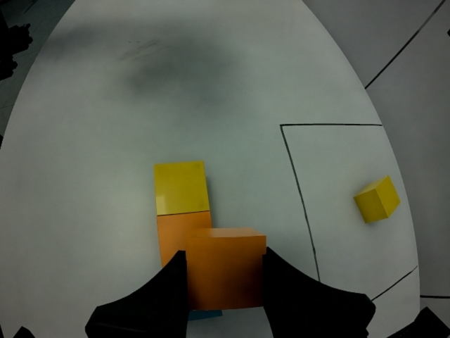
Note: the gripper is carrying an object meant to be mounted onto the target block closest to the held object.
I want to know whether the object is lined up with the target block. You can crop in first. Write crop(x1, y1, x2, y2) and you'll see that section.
crop(110, 120, 310, 320)
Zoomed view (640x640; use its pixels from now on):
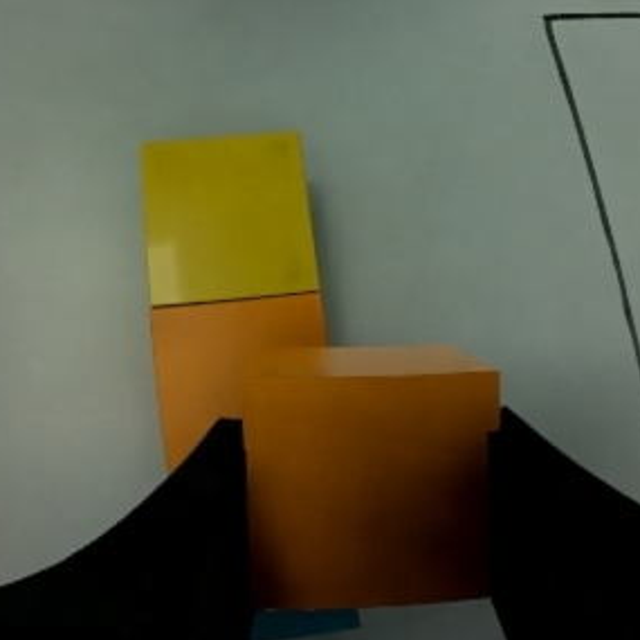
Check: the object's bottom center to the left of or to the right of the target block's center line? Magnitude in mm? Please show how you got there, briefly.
Bottom at (356, 438), target block at (245, 388)
Gap along the axis ≈ 10.1 mm
Pushed straight on, it lands at (349, 436)
Its miss has a component of 104.1 px to the right
Scale that way ≈ 4.42 px/mm
Offset = 104.1 / 4.42 = 23.6 mm
=> right, 23.6 mm
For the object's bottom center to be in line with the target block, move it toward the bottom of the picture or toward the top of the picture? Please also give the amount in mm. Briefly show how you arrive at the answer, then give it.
Bottom at (356, 438), target block at (245, 388)
Gap along the axis ≈ 10.1 mm
Pushed straight on, it lands at (349, 436)
Its miss has a component of 45.9 px toward the bottom of the picture
Scale that way ≈ 4.36 px/mm
Offset = 45.9 / 4.36 = 10.5 mm
=> up, 10.5 mm
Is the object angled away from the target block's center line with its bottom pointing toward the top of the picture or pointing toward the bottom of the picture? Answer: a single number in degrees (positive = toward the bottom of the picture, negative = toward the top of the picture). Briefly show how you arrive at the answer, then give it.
Bottom at (356, 438)
30 mm back along its center line: (368, 480)
If it were straight, that would be at (387, 447)
The difference has a component of 32.9 px toward the bottom of the picture
At about 5.71 px/mm, that's 32.9 / 5.71 = 5.8 mm
Its upper end leans asin(5.8 / 30) = 11° that way, so its bottom points toward the top of the picture
=> -11
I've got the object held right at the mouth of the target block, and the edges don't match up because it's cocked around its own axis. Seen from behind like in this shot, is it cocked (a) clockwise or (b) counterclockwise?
a
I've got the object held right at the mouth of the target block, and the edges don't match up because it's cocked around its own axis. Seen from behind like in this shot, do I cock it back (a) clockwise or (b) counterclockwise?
b
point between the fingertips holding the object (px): (366, 452)
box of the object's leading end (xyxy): [260, 344, 449, 525]
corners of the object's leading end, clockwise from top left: (260, 347), (449, 344), (448, 518), (265, 525)
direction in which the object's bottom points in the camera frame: [-0.08, 0.17, 0.98]
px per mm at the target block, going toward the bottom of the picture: 4.4
